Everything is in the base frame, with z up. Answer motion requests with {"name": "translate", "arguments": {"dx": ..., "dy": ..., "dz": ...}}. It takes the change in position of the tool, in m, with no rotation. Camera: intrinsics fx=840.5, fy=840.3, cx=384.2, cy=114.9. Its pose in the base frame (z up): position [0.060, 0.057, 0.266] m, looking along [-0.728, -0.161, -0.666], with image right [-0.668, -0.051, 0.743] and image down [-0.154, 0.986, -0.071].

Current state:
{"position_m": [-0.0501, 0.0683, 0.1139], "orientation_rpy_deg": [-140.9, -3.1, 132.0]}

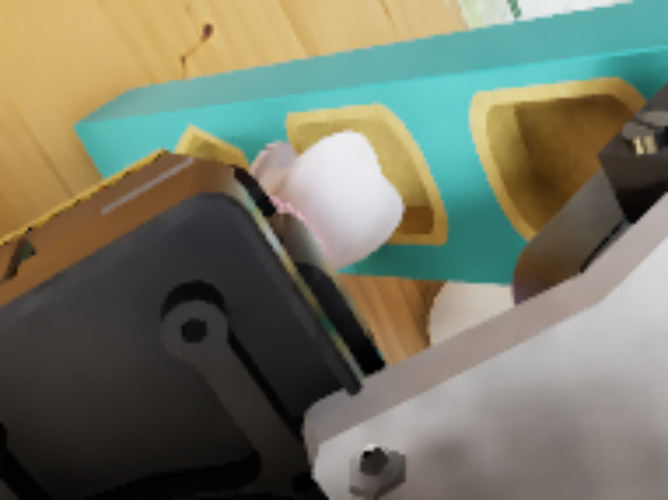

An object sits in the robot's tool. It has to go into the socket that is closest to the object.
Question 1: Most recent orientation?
[-140.9, -3.1, 132.0]
